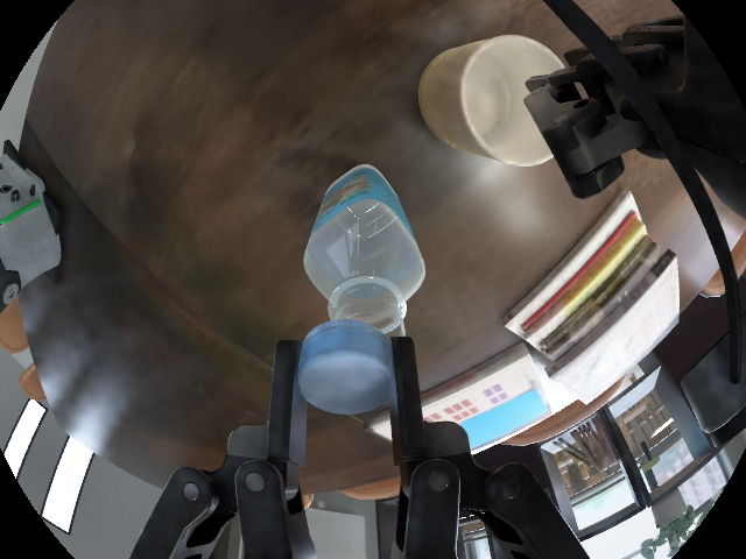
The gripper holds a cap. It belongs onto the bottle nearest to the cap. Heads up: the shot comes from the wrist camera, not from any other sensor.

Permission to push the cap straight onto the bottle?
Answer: Not yet. Tilt the cap's rear end 6 deg farther from the camera, pivoting on its leading end. Move the cap 7.9 mm right and 0.6 mm farther from the camera. Then guide it straight on.
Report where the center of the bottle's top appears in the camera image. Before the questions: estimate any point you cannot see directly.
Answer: (368, 338)
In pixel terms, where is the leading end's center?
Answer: (346, 353)
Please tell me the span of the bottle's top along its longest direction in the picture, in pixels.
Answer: 73 px
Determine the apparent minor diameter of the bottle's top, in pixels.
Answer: 50 px
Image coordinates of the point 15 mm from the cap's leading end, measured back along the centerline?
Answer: (345, 387)
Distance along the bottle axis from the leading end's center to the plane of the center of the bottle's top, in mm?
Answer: 7.9 mm
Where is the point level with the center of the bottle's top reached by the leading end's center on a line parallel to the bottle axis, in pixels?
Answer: (347, 337)
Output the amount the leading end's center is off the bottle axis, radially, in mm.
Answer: 7.9 mm
